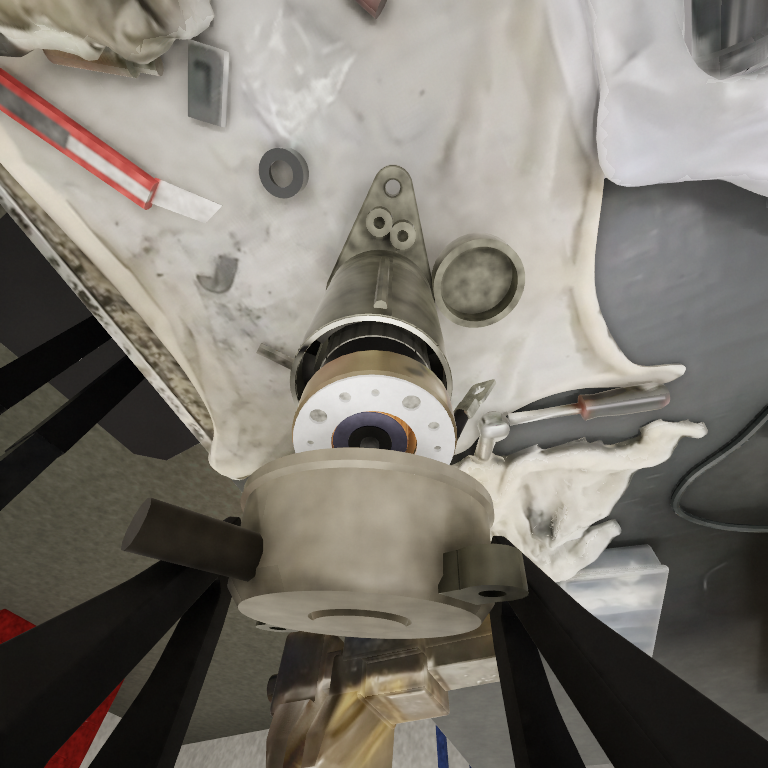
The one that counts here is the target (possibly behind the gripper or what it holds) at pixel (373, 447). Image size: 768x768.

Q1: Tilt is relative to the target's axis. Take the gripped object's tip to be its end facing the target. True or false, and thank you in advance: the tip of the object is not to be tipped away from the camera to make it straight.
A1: False
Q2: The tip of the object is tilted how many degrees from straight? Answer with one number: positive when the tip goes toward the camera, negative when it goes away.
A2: +18°
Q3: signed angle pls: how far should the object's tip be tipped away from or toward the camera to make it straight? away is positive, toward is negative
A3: +18°
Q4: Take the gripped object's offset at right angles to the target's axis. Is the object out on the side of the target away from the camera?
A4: Yes
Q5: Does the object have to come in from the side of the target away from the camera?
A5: Yes
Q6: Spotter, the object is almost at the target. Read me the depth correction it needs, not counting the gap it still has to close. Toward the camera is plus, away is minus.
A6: +6 mm
